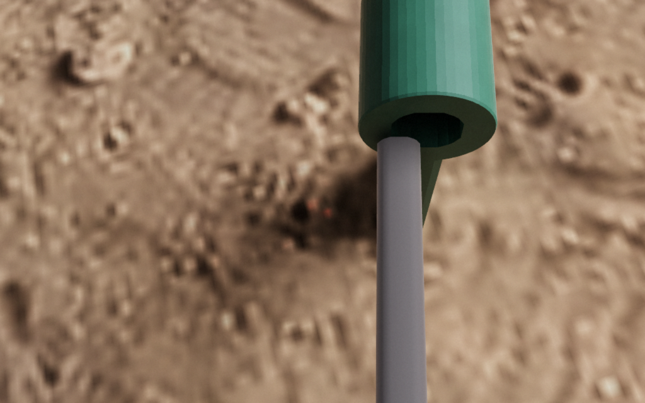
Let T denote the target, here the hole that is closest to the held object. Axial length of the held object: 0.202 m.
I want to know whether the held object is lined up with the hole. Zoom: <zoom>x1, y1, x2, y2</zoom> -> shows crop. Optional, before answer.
<zoom>270, 40, 520, 290</zoom>
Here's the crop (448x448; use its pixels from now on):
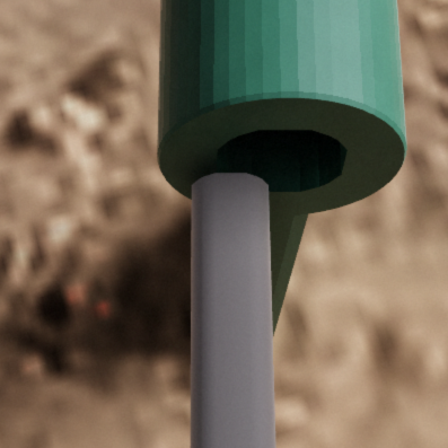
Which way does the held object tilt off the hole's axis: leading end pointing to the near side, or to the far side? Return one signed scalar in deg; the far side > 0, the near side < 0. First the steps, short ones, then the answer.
If it were straight, the held object would be seen about 62° from end-on
It's seen about 59° from end-on
Its back end leans 62 - 59 = 3° to the near side, so its leading end points to the far side
So: 3
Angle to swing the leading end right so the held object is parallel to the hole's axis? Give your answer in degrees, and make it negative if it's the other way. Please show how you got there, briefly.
Leading end at [229, 193]
20 mm back along its center line: [231, 341]
If it were straight, that would be at [229, 346]
The difference has a component of 1.5 px right
At about 8.68 px/mm, that's 1.5 / 8.68 = 0.2 mm
Its back end leans asin(0.2 / 20) = 1° that way, so its leading end points left
So: 1
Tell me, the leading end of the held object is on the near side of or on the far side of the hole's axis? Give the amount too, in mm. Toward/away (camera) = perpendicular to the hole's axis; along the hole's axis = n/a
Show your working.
Leading end at [229, 193], hole at [280, 162]
Gap along the axis ≈ 1.4 mm
Pushed straight in, it lands at [229, 183]
Its miss has a component of 19.6 px to the far side
Scale that way ≈ 3.95 px/mm
Offset = 19.6 / 3.95 = 5.0 mm
So: Far side, 5.0 mm
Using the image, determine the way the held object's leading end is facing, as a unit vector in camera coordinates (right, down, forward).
[0.04, -0.89, 0.45]
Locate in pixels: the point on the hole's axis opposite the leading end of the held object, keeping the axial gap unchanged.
[280, 172]
